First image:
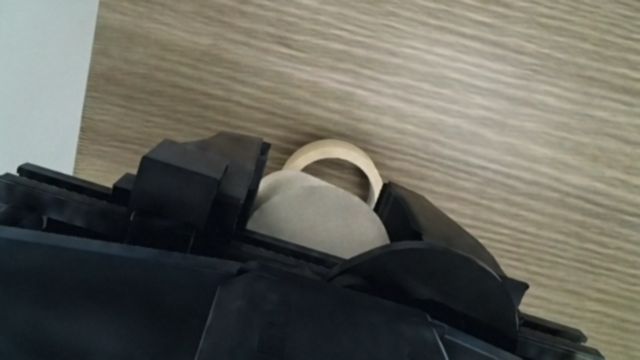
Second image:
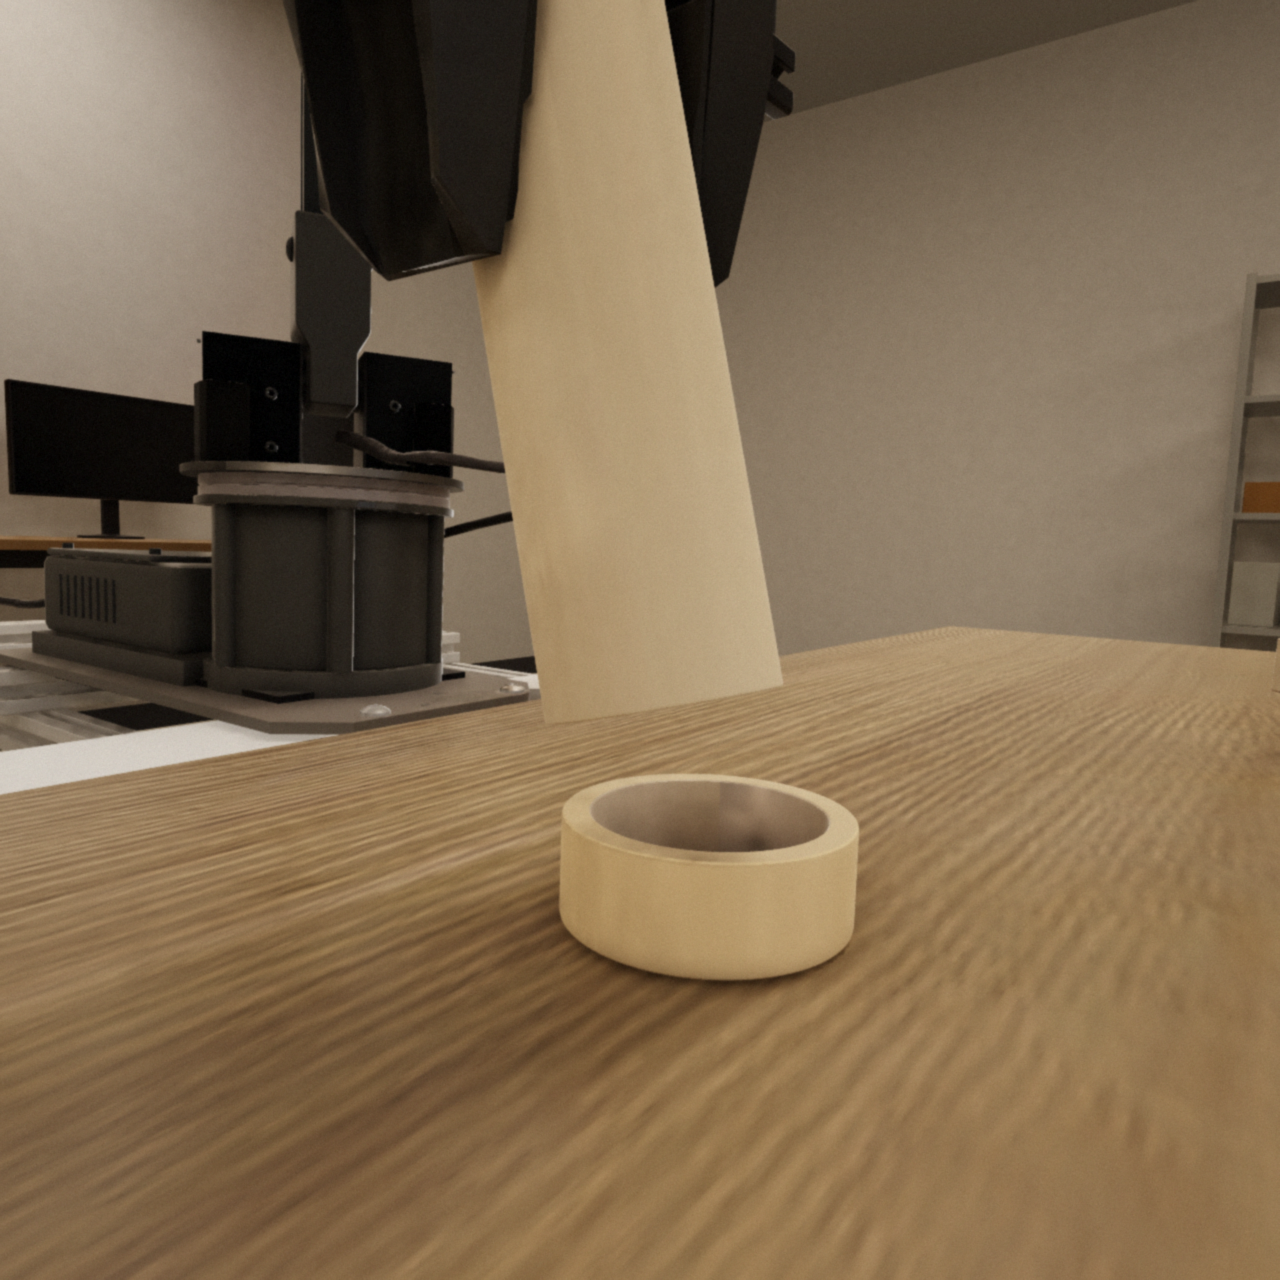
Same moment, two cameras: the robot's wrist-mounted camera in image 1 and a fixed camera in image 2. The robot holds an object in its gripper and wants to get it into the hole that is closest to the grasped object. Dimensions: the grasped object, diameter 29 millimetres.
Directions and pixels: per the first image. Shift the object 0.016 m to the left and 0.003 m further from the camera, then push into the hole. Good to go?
No. That move goes the wrong way. Tilt the object's rear end 4.9 deg to the left and 13.3 deg further from the camera, pivoting on its leading end. Move the object 0.016 m to the right and 0.003 m further from the camera. Then guide it straight in.
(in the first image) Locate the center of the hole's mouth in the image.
(331,200)
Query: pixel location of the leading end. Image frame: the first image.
(288,211)
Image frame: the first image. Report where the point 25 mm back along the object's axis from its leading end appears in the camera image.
(293,220)
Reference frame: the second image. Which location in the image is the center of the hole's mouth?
(708,810)
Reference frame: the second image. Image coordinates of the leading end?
(664,705)
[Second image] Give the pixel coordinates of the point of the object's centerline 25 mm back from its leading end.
(630,503)
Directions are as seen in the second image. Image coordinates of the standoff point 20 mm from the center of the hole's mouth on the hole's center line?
(714,668)
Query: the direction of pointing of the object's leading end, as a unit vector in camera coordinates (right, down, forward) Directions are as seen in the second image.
[0.16, 0.99, -0.04]
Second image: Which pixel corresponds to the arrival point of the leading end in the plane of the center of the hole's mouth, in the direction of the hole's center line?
(659,843)
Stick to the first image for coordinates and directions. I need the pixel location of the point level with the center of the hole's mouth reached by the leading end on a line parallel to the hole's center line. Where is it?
(289,196)
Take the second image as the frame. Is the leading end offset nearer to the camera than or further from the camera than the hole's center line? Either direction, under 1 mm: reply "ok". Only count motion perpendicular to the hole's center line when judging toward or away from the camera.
Nearer
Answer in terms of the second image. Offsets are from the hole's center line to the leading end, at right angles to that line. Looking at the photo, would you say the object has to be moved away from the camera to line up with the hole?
Yes
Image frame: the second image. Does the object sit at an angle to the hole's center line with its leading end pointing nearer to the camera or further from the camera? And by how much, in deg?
Nearer, 8.1 deg
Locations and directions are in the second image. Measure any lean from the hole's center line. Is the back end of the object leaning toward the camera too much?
No
